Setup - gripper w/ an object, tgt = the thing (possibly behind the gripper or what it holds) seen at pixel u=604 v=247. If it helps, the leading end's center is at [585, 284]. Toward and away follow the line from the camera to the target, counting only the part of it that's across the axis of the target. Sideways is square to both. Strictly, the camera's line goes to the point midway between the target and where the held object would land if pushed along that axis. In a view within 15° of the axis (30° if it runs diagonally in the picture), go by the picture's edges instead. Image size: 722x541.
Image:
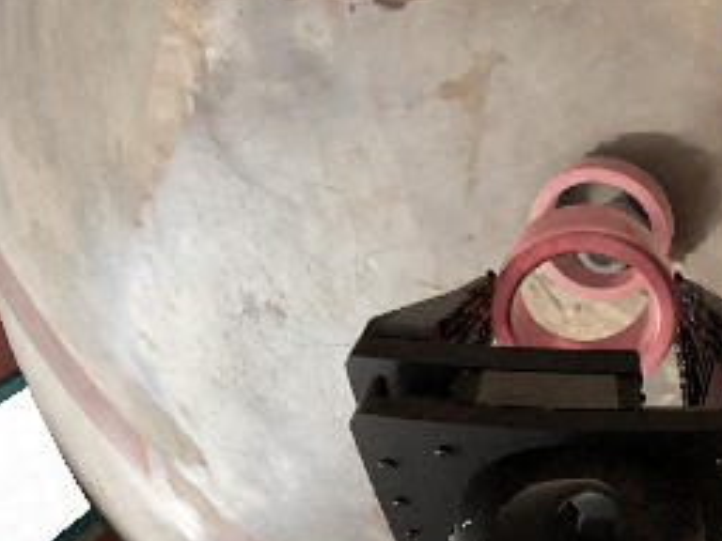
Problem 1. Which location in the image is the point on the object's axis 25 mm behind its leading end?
[585, 315]
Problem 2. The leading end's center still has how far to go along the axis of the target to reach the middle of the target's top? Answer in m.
Unclear from this far: probably 0.030 to 0.056 m. A closer look would help.
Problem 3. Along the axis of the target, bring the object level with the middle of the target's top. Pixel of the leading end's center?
[605, 248]
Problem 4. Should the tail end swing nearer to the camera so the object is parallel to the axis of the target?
no
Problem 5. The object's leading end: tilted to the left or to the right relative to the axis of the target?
left
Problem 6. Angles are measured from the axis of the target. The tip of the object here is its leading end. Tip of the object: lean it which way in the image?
Right
